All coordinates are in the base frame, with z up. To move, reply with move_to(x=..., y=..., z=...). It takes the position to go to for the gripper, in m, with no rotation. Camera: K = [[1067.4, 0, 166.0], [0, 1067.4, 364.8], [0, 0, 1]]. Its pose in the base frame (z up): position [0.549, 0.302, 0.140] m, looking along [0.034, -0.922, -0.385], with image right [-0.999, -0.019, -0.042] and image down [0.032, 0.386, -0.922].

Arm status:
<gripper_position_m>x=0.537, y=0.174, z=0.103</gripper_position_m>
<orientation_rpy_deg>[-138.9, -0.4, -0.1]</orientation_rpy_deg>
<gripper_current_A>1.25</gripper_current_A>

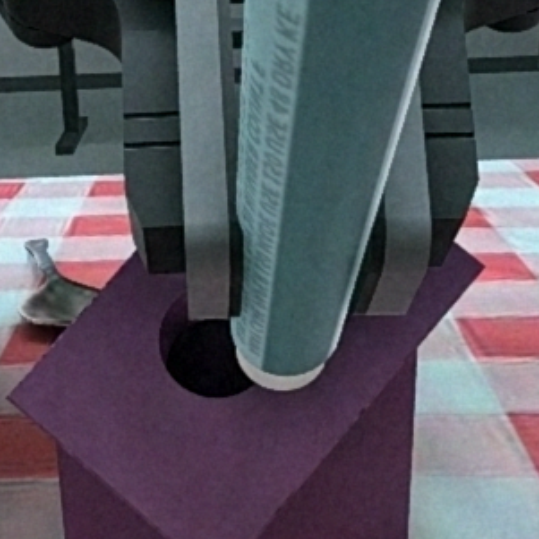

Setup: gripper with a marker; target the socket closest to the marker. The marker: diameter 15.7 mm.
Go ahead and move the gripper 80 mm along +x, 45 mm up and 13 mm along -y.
move_to(x=0.617, y=0.161, z=0.148)
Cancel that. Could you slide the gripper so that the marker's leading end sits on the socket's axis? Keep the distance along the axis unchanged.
move_to(x=0.547, y=0.173, z=0.105)
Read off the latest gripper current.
1.25 A
